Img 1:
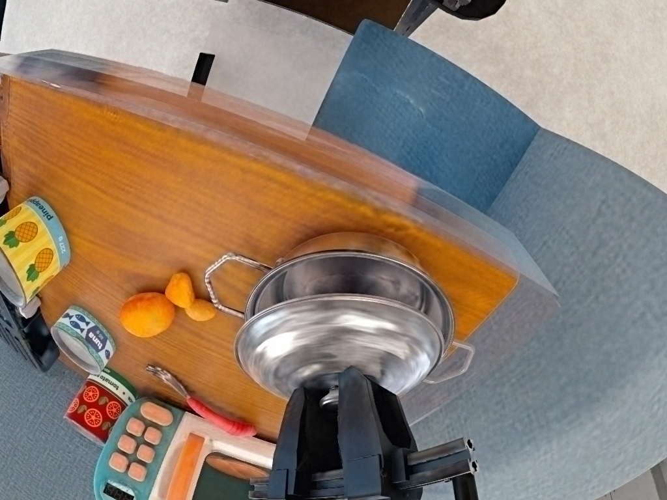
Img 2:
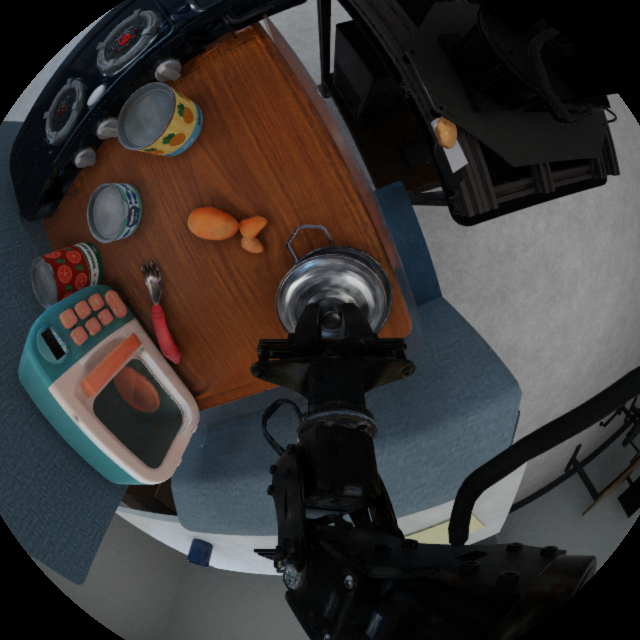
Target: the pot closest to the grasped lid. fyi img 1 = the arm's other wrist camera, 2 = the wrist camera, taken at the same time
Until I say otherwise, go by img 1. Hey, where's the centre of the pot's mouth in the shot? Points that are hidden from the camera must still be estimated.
[348, 341]
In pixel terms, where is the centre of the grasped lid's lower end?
[340, 360]
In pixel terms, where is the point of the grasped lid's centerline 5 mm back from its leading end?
[340, 369]
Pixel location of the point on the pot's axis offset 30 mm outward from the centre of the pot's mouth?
[343, 396]
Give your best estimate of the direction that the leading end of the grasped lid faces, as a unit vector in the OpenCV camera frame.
[0.00, -0.62, 0.78]
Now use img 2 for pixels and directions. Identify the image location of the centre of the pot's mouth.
[337, 301]
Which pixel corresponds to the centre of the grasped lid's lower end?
[332, 306]
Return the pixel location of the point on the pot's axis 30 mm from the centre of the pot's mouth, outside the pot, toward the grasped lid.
[339, 315]
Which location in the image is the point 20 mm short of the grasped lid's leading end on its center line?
[332, 319]
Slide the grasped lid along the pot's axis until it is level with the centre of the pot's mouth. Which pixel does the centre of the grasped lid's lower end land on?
[331, 303]
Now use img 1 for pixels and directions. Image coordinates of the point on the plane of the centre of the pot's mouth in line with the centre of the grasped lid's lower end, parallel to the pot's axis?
[341, 347]
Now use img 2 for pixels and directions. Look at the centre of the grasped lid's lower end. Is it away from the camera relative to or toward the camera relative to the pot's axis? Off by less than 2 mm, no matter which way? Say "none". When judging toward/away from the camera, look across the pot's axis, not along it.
none
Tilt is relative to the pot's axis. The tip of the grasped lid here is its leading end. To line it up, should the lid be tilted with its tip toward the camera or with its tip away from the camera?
Tilt it 8.4° with its tip away from the camera.
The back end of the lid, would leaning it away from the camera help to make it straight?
No
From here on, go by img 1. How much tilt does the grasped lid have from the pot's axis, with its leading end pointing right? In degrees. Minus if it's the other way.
-5.6
